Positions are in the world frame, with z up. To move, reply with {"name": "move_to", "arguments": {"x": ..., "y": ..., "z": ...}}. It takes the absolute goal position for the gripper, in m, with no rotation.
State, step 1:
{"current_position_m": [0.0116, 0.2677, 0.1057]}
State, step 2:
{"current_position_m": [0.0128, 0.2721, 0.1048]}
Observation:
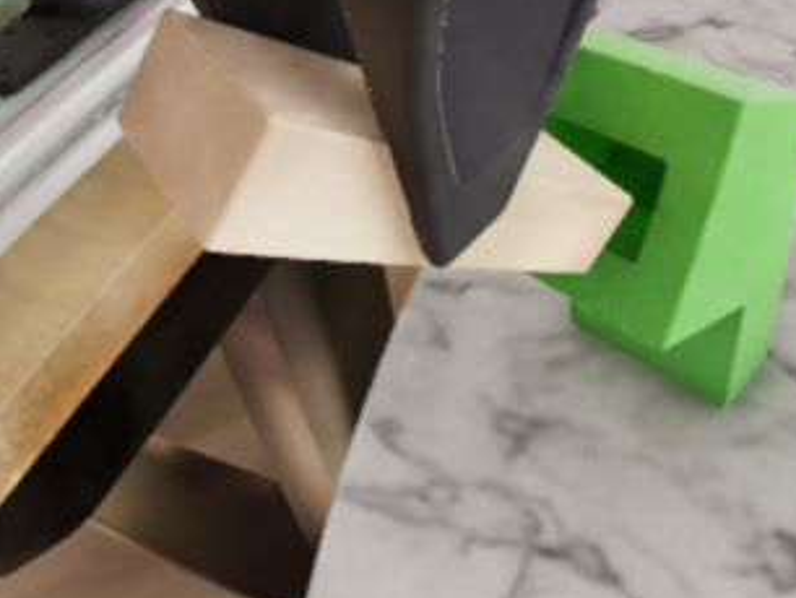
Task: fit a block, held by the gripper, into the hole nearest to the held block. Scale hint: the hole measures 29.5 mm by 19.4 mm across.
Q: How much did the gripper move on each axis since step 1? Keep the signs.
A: [0.0012, 0.0044, -0.0009]
